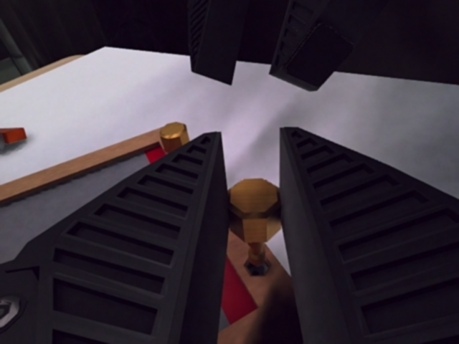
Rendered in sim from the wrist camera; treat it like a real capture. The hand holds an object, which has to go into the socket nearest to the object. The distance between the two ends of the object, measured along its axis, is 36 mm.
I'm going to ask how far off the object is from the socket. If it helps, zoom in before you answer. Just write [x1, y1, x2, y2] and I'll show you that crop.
[210, 200, 310, 300]
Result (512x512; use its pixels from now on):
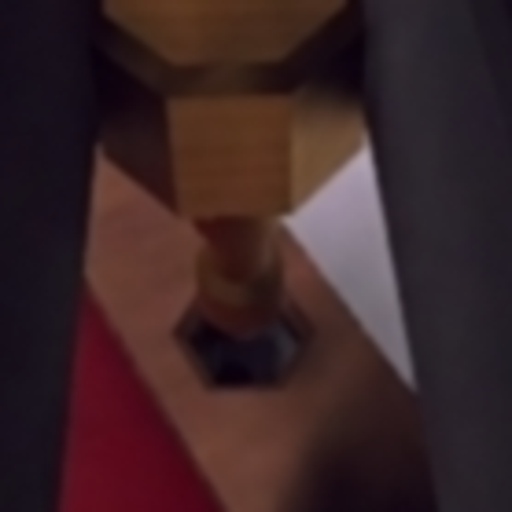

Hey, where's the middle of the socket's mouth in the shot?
(243, 332)

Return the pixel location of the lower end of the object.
(243, 324)

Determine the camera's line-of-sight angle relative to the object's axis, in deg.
30°

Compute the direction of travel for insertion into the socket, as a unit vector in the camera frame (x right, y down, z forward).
[0.12, 0.74, 0.66]

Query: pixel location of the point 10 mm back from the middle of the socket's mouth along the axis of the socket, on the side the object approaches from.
(235, 253)

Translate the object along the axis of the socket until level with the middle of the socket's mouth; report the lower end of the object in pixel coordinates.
(243, 331)
